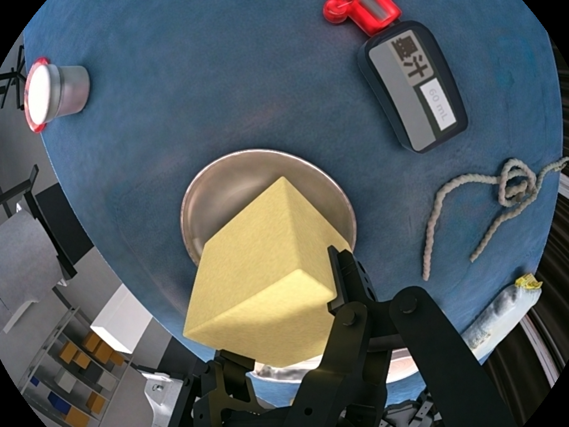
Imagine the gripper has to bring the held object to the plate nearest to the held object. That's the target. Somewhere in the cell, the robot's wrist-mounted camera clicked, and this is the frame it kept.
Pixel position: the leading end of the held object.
(278, 244)
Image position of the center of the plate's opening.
(262, 244)
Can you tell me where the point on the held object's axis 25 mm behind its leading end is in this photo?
(280, 272)
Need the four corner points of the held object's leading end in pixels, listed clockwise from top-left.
(204, 243), (282, 174), (348, 242), (275, 289)
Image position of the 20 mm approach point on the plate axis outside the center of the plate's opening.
(257, 261)
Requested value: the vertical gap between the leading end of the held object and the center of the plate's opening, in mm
11.1
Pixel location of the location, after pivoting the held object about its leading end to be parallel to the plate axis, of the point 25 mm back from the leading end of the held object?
(273, 269)
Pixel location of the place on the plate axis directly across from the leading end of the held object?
(260, 253)
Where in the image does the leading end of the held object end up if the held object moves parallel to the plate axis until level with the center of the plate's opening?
(279, 235)
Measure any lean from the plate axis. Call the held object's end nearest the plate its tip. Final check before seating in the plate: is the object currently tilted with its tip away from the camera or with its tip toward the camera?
It is tilted with its tip 4° toward the camera.
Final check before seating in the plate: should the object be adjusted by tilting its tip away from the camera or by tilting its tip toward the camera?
It should be adjusted by tilting its tip 4° away from the camera.
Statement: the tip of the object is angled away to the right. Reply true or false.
false
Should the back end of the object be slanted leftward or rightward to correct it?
It should be slanted leftward.
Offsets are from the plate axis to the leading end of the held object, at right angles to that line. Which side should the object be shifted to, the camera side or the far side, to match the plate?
The far side, 11.2 mm.
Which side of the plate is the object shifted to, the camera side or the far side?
The camera side, 11.2 mm.
